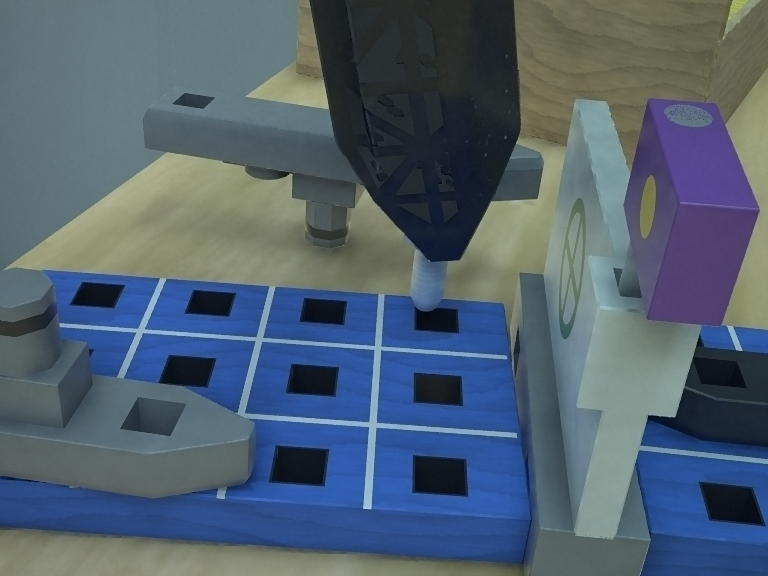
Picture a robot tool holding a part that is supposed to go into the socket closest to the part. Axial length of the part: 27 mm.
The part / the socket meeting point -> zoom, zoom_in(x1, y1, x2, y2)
zoom_in(360, 240, 490, 370)
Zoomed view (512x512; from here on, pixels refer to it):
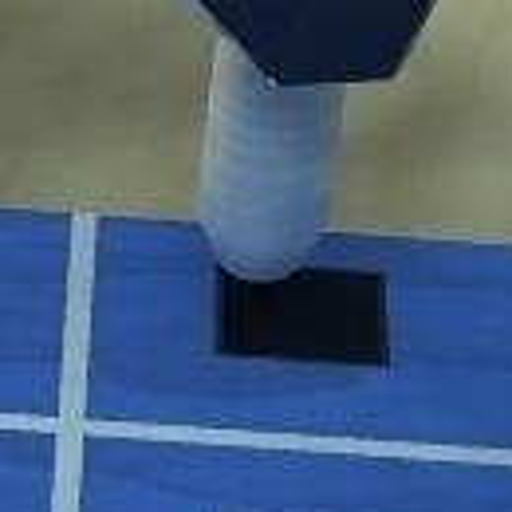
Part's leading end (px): (256, 259)
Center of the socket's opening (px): (301, 313)
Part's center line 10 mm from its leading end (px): (277, 92)
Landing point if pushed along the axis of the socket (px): (251, 311)
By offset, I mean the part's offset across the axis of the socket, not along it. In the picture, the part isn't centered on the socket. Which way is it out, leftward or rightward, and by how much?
Leftward, 2.5 mm
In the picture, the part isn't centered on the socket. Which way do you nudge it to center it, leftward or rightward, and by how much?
Rightward, 2.5 mm
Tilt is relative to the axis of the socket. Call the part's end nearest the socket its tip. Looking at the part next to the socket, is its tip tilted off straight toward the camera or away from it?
Its tip is tilted off away from the camera.
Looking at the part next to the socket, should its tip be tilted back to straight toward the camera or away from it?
Its tip should be tilted back toward the camera.
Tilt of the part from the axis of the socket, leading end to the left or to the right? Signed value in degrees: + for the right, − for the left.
-1
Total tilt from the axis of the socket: 4°
